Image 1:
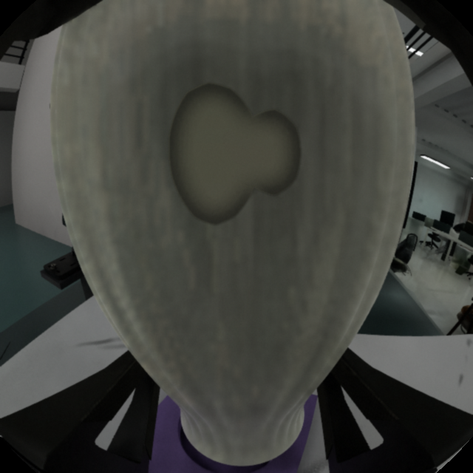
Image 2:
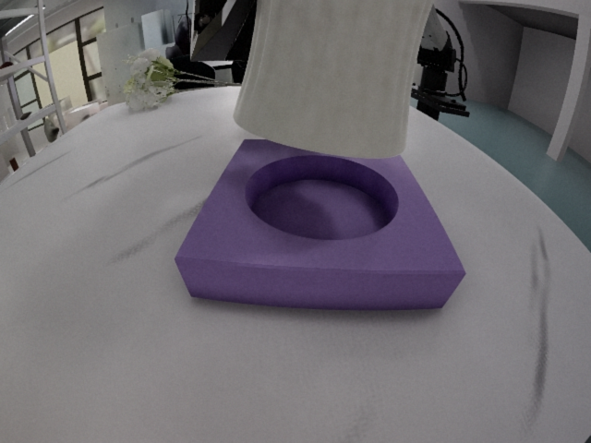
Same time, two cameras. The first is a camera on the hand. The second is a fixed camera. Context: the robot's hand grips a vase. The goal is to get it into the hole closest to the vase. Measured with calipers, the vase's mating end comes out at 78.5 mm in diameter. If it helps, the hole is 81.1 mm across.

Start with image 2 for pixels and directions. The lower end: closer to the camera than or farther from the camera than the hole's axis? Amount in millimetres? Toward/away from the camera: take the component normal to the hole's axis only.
2 mm closer

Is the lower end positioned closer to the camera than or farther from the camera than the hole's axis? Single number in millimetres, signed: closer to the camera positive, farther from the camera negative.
2

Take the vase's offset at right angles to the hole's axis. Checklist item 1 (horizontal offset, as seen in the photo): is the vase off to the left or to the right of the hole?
Left

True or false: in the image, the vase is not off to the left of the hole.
False

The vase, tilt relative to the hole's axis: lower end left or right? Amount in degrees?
6° left

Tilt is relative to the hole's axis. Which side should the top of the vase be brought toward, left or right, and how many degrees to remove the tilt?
Left, 6°

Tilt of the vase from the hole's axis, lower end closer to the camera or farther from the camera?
closer

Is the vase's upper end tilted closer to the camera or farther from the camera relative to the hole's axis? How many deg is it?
3° farther
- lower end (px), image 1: (242, 411)
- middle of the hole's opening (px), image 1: (231, 427)
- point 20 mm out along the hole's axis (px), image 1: (234, 419)
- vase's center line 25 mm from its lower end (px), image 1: (241, 394)
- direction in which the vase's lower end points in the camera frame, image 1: [0.03, 0.95, 0.32]
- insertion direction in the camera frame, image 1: [-0.09, 0.94, 0.33]
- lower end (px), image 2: (320, 124)
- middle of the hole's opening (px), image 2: (322, 187)
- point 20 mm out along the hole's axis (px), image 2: (325, 152)
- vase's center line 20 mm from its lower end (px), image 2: (328, 81)
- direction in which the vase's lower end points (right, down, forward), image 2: [-0.14, 0.80, 0.59]
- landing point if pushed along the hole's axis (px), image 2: (316, 188)
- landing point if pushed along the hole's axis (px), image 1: (237, 427)
